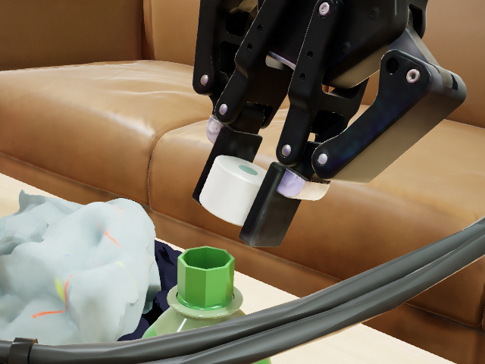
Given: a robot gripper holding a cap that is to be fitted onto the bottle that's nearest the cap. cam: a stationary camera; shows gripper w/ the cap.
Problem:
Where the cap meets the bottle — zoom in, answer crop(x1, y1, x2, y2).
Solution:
crop(160, 160, 330, 330)
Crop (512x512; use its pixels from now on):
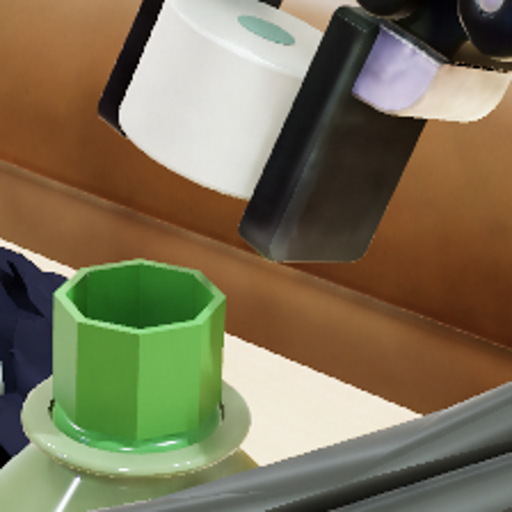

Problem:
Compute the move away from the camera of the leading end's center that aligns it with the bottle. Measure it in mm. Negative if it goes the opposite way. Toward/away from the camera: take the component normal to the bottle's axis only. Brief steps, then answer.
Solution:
Leading end at [211, 154], bottle at [140, 295]
Gap along the axis ≈ 18.0 mm
Pushed straight on, it lands at [207, 266]
Its miss has a component of 31.1 px further from the camera
Scale that way ≈ 2.94 px/mm
Offset = 31.1 / 2.94 = 10.6 mm
Answer: -10.6

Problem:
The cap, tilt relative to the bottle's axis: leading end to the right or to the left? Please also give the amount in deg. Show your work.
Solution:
Leading end at [211, 154]
20 mm back along its center line: [264, 33]
If it were straight, that would be at [216, 25]
The difference has a component of 48.4 px to the right
At about 6.96 px/mm, that's 48.4 / 6.96 = 7.0 mm
Its top leans asin(7.0 / 20) = 20° that way, so its leading end points to the left
Answer: Left, 20°
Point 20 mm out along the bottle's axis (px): [143, 167]
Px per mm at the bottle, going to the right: 6.9
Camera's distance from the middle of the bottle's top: 33.0 cm
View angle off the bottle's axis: 64°
